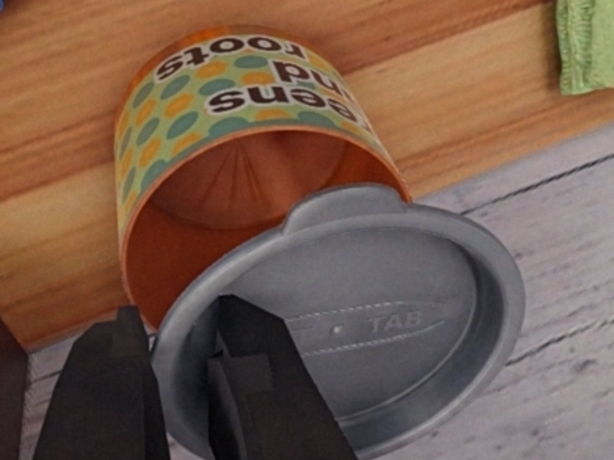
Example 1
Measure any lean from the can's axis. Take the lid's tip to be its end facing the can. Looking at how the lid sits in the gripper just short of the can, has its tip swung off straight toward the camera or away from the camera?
Its tip has swung 5° toward the camera.

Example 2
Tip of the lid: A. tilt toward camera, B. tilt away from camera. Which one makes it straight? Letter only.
B

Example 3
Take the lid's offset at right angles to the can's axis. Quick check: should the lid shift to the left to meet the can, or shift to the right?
It should shift to the left.

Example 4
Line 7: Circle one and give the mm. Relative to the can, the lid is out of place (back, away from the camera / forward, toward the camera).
Forward, toward the camera, 7 mm
